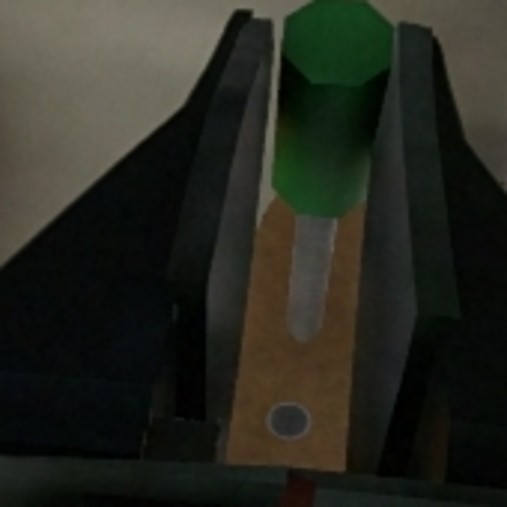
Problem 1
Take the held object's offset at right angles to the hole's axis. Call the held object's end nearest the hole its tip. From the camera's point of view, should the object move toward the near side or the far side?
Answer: Toward the near side.

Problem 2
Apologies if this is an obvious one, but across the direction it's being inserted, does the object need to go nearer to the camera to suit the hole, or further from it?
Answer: nearer

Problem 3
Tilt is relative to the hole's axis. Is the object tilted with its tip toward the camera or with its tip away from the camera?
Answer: It's tilted 10° with its tip away from the camera.
